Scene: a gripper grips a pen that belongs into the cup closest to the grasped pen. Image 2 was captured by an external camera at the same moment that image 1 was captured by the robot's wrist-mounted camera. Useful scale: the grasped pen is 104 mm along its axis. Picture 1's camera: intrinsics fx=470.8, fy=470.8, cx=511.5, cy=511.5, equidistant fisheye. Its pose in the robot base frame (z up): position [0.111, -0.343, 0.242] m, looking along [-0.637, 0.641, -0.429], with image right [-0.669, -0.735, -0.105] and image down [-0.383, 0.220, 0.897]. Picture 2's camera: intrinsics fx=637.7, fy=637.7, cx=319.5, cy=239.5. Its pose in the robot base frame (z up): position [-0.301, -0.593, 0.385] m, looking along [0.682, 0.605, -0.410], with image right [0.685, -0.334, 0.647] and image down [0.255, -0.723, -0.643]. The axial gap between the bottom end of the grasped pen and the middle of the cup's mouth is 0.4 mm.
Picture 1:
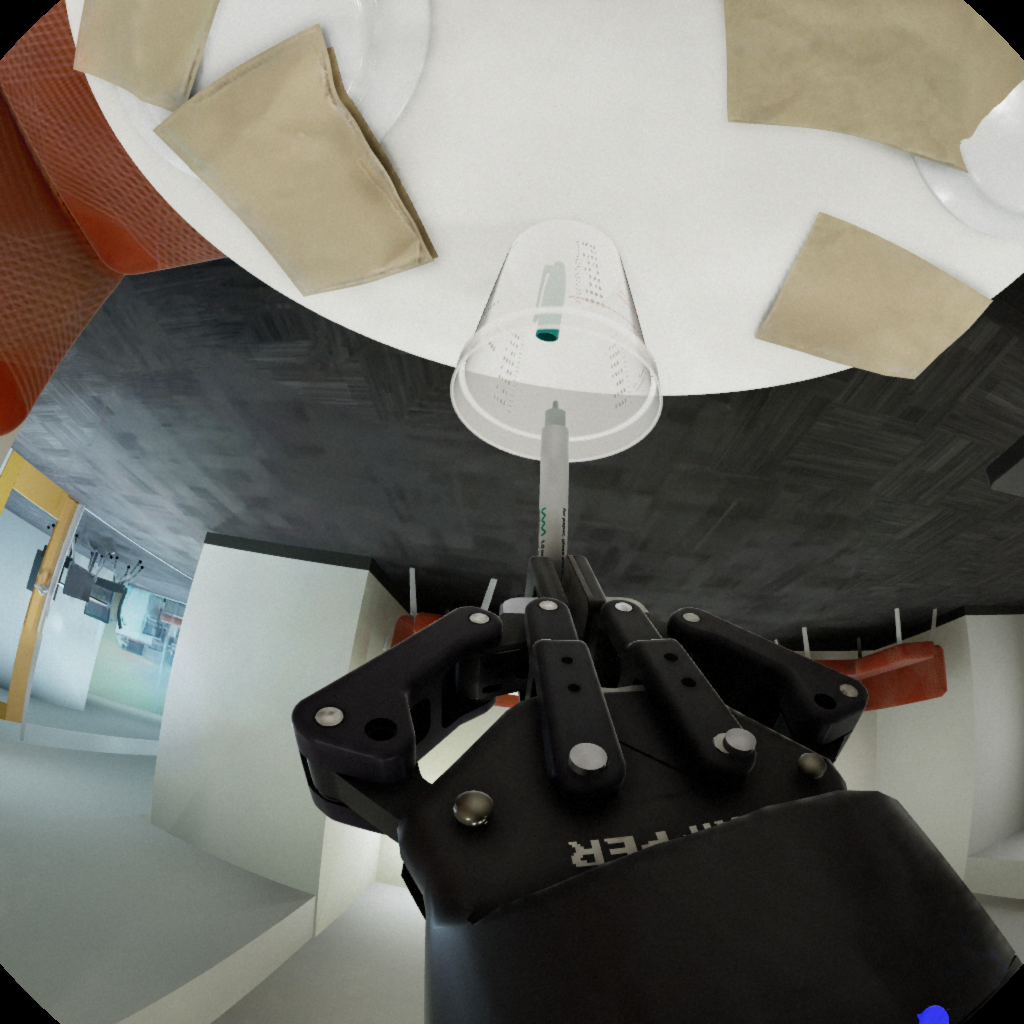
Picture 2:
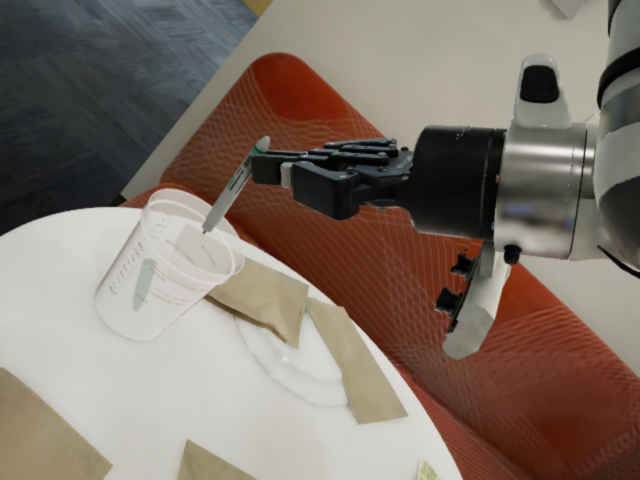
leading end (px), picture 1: [555, 400]
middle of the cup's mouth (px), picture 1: [555, 406]
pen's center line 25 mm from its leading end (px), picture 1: [554, 451]
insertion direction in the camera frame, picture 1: [0.10, -0.90, 0.43]
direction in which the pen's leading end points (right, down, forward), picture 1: [0.05, -0.94, 0.33]
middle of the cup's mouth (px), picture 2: [198, 230]
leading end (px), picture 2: [203, 233]
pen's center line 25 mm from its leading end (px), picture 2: [217, 212]
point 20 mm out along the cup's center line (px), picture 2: [212, 214]
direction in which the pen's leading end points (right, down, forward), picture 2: [-0.55, 0.69, 0.46]
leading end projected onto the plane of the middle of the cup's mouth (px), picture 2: [202, 234]
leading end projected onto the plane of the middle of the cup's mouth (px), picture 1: [555, 400]
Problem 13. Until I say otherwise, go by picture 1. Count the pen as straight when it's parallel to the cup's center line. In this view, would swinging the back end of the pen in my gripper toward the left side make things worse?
No
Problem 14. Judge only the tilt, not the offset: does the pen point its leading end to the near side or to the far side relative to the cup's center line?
near side
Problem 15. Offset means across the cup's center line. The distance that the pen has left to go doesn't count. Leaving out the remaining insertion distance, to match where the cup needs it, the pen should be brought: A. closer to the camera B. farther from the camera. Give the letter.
B
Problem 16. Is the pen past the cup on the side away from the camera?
No
